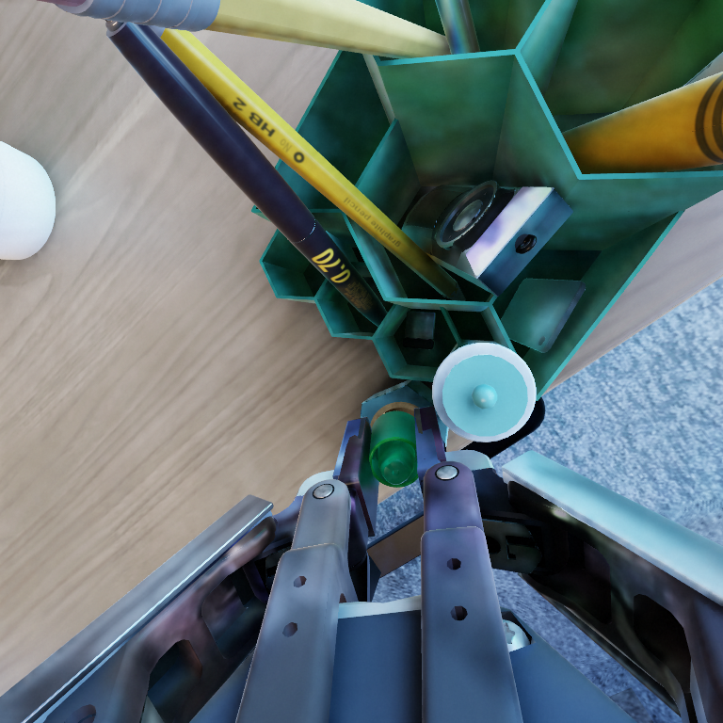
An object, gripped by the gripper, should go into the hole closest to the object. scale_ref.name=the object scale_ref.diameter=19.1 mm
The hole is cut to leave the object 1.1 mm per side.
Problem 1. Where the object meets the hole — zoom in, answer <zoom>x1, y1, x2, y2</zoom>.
<zoom>330, 350, 460, 480</zoom>
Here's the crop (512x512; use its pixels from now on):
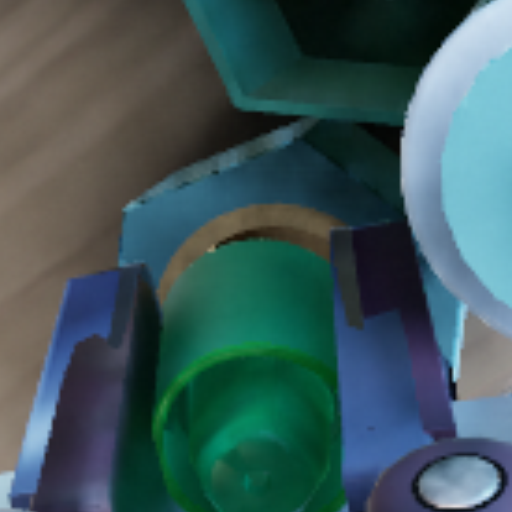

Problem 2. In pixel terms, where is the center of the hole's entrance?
(279, 332)

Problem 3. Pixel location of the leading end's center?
(262, 335)

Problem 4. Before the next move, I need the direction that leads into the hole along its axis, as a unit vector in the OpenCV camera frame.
[0.25, -0.07, 0.97]

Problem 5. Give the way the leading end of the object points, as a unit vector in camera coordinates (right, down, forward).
[0.09, -0.25, 0.96]

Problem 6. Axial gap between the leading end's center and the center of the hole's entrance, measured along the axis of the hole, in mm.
11 mm

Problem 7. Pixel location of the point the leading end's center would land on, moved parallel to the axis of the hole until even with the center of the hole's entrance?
(281, 307)

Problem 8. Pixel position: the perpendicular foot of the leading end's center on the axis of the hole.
(260, 363)

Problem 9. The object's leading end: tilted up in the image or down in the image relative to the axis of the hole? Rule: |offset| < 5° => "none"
Up

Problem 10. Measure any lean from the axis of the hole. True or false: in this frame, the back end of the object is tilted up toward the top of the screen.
False

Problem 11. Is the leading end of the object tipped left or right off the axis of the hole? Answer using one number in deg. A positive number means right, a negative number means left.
-8.5

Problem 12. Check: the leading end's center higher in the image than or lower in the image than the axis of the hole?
Higher
